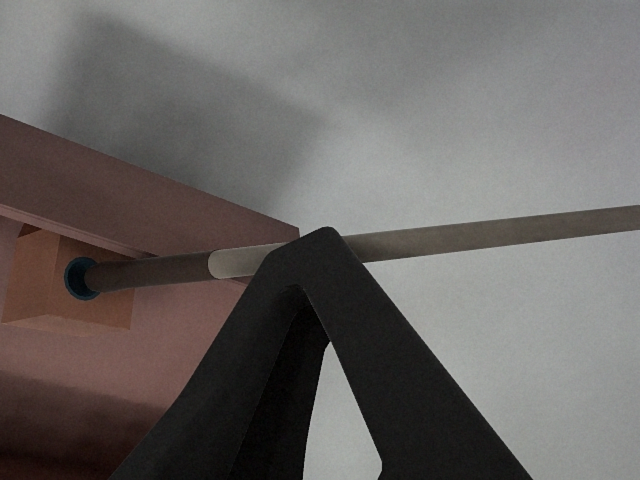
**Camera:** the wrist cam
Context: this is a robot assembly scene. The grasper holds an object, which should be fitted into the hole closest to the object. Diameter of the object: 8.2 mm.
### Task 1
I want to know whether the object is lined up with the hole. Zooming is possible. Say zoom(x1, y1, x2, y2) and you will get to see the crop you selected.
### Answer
zoom(10, 210, 180, 380)
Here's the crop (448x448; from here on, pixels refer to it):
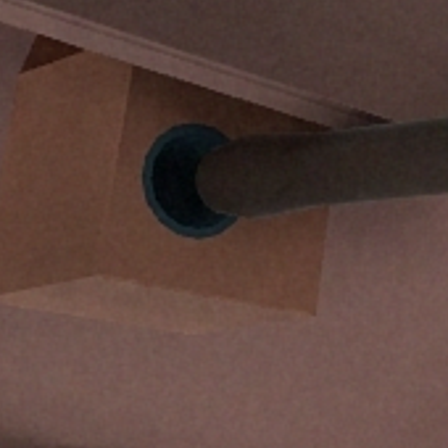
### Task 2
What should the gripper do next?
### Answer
Swing the object's back end 4 degrees up in the image, pivoting on its leading end. Shift the object 0.0006 m up in the image and 0.0028 m towards the camera. Then guide it straight in.
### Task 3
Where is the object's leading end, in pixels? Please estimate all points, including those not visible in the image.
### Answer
x=226, y=179
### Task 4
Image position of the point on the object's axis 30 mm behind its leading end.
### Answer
x=425, y=157
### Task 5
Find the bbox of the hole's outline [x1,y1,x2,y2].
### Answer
[151, 132, 240, 229]
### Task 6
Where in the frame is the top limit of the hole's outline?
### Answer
x=184, y=133
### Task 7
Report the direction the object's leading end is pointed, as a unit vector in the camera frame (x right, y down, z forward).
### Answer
[-0.80, 0.10, 0.59]
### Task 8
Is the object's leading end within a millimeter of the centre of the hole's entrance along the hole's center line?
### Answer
Yes
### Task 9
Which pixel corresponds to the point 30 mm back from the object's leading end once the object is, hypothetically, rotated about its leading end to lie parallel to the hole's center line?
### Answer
x=423, y=131
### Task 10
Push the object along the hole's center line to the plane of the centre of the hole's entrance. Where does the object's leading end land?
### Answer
x=223, y=180
